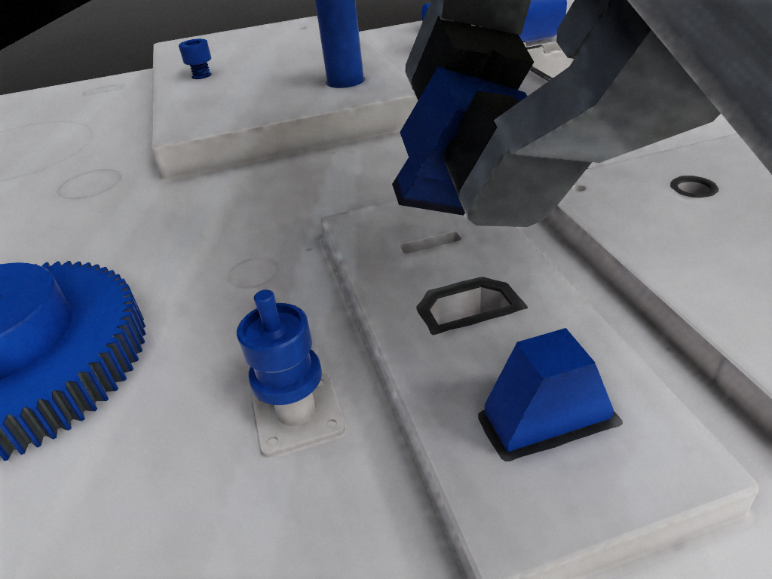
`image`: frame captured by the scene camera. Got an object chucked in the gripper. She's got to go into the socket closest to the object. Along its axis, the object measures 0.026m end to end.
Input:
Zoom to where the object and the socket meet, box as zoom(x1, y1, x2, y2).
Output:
zoom(350, 160, 580, 390)
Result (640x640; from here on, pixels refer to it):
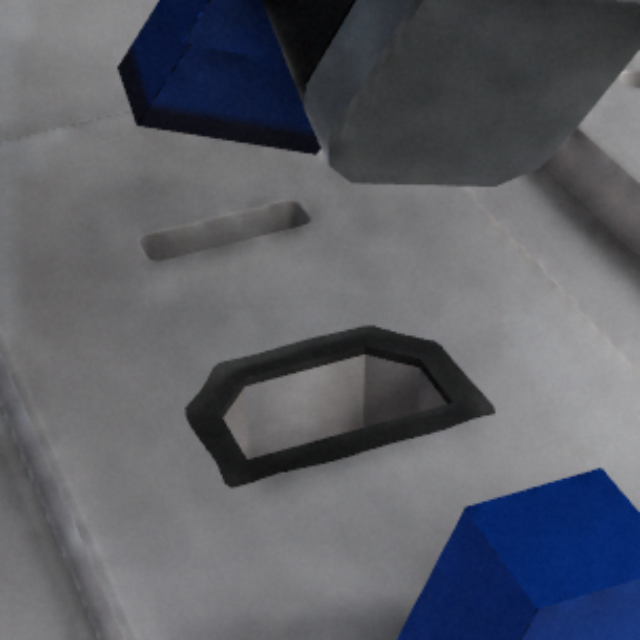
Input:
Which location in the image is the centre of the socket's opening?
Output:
(328, 395)
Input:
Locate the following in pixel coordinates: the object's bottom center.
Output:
(215, 101)
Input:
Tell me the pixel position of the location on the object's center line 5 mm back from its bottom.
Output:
(247, 56)
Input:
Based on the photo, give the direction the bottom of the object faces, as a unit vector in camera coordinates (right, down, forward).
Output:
[-0.43, 0.58, 0.69]
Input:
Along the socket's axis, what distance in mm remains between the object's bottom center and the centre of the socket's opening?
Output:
26.3 mm
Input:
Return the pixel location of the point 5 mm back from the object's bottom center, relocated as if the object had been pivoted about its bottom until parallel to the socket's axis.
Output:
(212, 43)
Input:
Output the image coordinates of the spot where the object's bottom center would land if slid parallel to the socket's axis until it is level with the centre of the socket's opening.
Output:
(229, 366)
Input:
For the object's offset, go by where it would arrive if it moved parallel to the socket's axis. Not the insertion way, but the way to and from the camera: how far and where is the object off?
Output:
4.2 mm too far from the camera
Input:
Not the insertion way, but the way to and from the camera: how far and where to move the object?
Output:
4.2 mm closer to the camera
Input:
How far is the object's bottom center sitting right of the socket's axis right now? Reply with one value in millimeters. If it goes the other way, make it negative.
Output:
-8.5
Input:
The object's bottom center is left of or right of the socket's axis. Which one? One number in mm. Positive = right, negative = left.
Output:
-8.5
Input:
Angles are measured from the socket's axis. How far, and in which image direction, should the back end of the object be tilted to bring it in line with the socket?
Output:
31.1° to the left
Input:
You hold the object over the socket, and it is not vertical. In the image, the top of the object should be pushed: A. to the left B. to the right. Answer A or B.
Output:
A
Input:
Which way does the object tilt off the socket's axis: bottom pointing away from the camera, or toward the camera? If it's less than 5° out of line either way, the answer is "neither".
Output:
away
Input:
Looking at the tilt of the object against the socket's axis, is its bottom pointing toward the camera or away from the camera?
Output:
away
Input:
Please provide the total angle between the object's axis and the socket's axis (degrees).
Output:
32.6
